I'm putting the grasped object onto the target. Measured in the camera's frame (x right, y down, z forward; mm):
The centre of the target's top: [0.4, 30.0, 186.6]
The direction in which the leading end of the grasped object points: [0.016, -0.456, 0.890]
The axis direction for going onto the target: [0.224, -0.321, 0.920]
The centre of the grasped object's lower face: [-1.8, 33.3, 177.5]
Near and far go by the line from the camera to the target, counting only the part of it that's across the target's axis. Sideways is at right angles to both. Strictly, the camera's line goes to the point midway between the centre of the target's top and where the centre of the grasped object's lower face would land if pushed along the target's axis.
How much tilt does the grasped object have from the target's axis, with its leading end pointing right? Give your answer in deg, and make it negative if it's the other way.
-14.0

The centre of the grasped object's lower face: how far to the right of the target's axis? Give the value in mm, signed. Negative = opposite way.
0.1

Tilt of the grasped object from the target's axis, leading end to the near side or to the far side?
Near side
